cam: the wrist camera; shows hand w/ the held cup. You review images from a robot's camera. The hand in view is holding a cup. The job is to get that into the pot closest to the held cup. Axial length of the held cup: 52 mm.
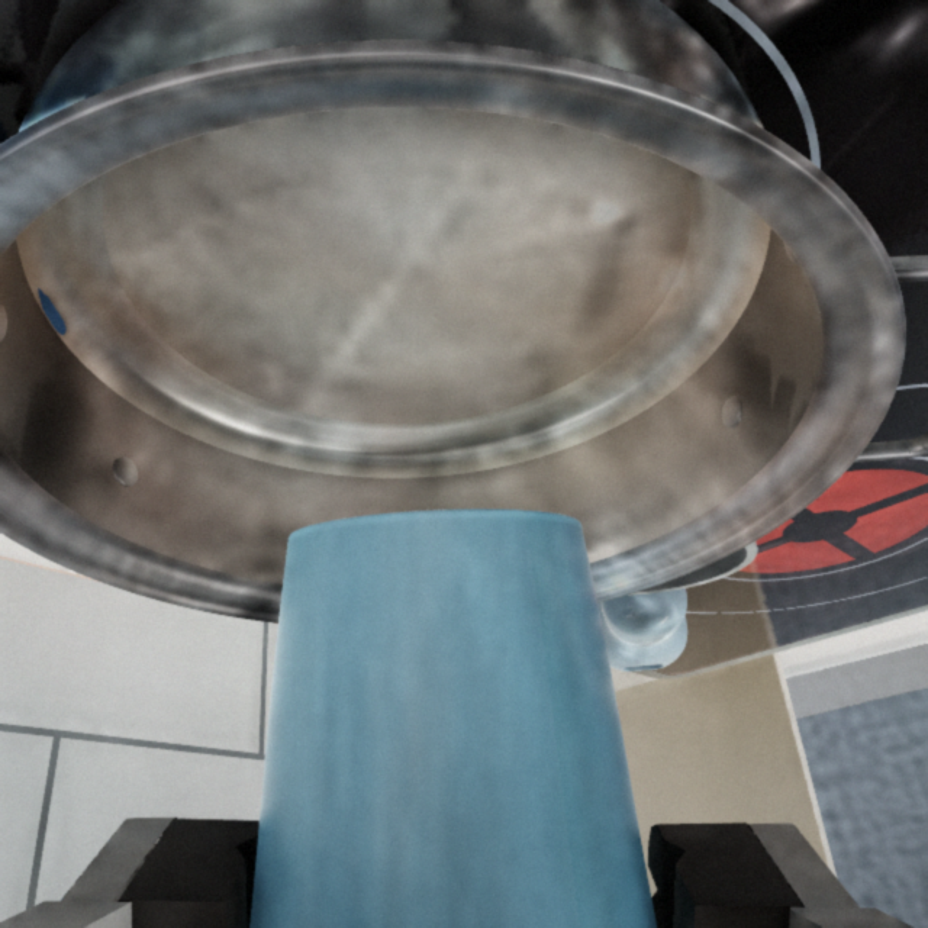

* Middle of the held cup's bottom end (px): (435, 532)
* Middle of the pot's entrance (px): (399, 467)
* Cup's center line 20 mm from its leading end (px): (444, 721)
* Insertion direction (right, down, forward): [-0.06, -0.86, 0.50]
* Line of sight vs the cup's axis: 82°
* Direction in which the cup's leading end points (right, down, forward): [-0.05, -0.98, 0.21]
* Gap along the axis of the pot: 6.0 mm
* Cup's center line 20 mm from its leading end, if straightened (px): (444, 717)

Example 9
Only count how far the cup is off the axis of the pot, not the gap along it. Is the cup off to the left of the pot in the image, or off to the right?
It's off to the right.

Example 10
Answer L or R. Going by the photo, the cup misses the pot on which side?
R

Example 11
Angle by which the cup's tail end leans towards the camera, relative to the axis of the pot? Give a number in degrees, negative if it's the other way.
-18

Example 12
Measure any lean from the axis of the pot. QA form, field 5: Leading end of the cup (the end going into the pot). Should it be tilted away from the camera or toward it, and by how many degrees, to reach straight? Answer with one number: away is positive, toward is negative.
18°

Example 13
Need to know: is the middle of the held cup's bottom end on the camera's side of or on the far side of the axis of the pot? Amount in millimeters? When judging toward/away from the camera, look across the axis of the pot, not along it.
4.1 mm to the far side

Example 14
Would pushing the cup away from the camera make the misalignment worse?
Yes
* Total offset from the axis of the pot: 5.5 mm
